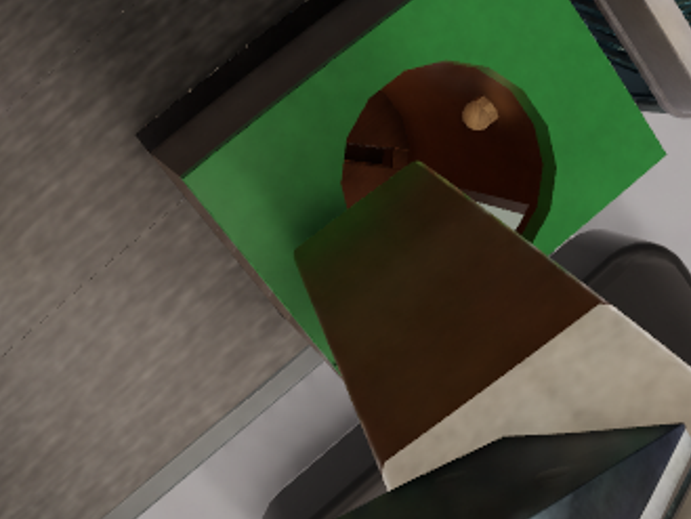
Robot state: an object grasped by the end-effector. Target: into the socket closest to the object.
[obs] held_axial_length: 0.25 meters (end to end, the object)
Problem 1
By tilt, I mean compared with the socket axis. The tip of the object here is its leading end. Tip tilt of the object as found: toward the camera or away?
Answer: As found, the tip is tilted 3° away from the camera.

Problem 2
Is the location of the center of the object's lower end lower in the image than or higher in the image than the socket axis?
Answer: Lower

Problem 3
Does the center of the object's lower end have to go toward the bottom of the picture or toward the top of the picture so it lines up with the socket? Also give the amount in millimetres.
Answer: 28.5 mm up

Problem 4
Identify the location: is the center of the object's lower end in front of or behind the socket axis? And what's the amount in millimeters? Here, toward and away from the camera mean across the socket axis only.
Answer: 12.1 mm in front

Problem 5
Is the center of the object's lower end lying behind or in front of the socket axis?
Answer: In front

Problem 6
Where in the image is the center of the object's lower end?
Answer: (394, 260)

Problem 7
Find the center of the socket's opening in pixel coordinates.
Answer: (452, 175)

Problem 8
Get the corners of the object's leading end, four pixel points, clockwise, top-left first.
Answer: (298, 244), (406, 163), (486, 277), (383, 353)

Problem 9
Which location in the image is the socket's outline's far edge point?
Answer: (549, 211)

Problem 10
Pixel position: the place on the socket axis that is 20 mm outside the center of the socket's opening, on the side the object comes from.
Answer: (477, 180)

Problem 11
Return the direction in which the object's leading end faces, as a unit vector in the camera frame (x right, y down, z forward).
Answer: [-0.15, -0.33, 0.93]

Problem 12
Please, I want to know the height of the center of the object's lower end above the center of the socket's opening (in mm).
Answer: 12.0

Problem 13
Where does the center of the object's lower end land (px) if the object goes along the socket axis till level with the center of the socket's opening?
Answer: (383, 254)

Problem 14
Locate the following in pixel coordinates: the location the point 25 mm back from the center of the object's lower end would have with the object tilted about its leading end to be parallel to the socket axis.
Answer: (422, 275)
